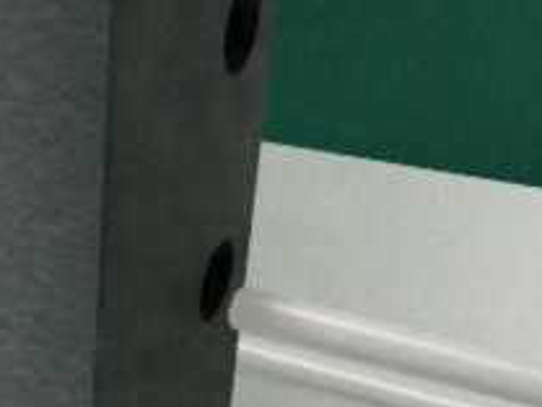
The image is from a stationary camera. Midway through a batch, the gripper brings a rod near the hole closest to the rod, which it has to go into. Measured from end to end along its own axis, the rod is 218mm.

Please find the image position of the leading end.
(233, 306)

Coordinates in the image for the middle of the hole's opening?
(216, 280)

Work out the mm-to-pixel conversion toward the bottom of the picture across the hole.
9.4

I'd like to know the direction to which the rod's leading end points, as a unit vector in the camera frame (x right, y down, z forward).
[-0.92, -0.28, 0.28]

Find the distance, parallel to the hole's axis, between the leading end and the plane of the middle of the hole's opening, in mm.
3.2 mm

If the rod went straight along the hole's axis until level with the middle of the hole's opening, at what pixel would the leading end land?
(205, 298)

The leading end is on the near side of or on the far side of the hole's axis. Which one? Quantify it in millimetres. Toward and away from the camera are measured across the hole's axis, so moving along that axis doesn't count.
2.4 mm to the near side

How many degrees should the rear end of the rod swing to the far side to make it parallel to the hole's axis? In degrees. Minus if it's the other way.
-5

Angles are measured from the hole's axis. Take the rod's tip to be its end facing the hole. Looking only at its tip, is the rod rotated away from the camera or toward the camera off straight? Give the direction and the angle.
Toward the camera, 5°

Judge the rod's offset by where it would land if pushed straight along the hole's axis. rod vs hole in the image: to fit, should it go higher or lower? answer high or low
high

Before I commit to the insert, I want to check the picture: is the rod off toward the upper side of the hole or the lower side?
It's off toward the lower side in the picture.
